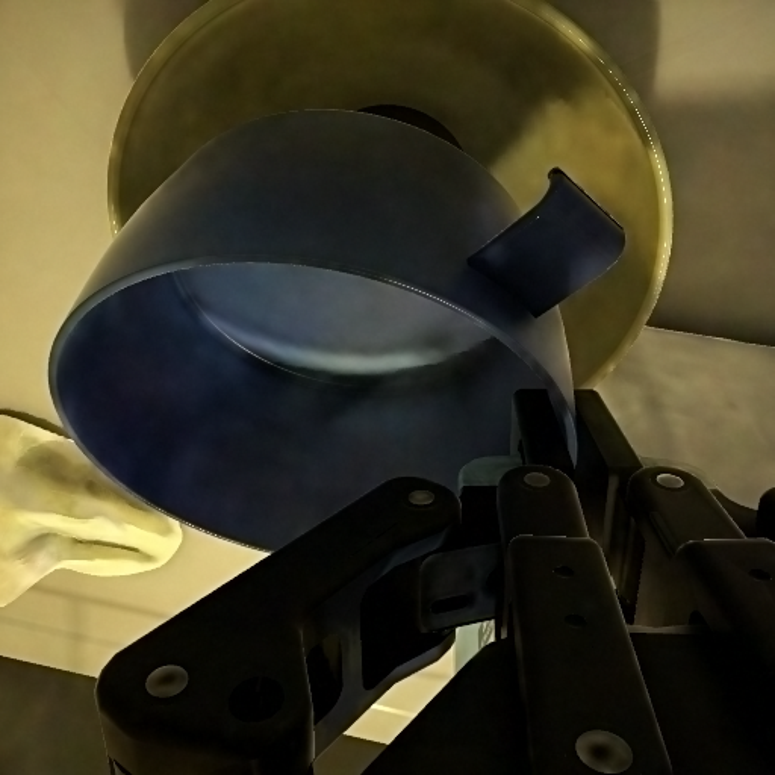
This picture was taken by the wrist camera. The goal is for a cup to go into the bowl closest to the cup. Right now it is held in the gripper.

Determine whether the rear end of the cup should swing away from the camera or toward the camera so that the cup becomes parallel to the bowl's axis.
Toward

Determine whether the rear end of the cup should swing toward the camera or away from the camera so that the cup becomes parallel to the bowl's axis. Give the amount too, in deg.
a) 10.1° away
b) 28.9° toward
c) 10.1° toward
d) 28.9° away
c

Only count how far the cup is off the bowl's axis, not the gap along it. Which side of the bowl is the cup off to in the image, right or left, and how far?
Left, 7.3 mm

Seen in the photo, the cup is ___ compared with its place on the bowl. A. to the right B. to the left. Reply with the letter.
B

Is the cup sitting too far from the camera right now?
No

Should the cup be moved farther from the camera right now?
Yes

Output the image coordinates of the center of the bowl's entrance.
(381, 260)

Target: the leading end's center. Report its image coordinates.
(348, 271)

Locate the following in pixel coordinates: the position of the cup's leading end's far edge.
(323, 381)

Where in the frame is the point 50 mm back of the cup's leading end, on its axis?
(313, 437)

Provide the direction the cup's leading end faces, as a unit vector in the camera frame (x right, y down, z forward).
[0.12, -0.78, 0.62]

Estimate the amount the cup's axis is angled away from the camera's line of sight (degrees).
44.2°

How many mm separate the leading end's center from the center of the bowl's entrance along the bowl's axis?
9.4 mm

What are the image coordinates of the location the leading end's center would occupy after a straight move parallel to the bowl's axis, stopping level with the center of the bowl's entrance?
(354, 250)

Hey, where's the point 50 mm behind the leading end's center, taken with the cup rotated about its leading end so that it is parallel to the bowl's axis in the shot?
(312, 408)

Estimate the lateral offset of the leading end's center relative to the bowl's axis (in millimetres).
7.3 mm
